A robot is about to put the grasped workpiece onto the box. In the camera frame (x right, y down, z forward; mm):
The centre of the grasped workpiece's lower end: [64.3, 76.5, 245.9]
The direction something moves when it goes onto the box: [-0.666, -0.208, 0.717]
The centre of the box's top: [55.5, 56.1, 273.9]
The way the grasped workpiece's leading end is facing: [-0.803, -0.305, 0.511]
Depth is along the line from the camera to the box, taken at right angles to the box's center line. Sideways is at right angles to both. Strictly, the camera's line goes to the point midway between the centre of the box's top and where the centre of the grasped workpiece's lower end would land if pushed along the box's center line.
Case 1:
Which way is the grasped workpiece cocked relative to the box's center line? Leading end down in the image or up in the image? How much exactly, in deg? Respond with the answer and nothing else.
0 degrees

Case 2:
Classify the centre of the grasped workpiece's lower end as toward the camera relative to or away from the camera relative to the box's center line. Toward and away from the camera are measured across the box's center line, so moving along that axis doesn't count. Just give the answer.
Toward

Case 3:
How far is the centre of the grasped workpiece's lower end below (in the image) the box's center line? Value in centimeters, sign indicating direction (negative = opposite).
+1.82

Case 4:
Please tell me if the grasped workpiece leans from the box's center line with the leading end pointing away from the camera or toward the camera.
Toward
